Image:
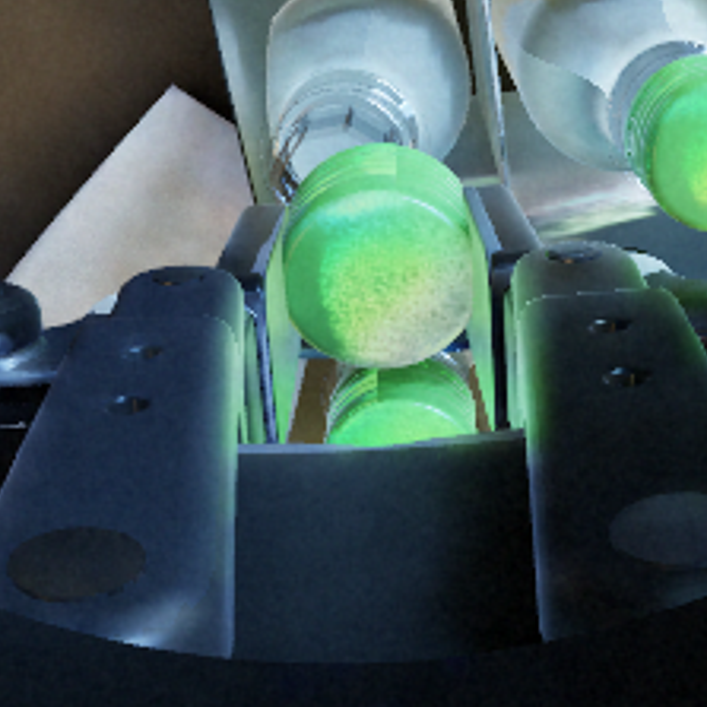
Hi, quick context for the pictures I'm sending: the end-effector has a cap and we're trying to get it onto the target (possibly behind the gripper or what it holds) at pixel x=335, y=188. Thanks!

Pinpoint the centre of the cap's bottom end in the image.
[380, 230]
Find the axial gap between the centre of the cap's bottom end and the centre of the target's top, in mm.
15.9 mm
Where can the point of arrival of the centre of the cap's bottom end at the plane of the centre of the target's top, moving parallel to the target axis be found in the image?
[383, 194]
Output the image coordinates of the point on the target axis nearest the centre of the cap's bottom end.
[327, 222]
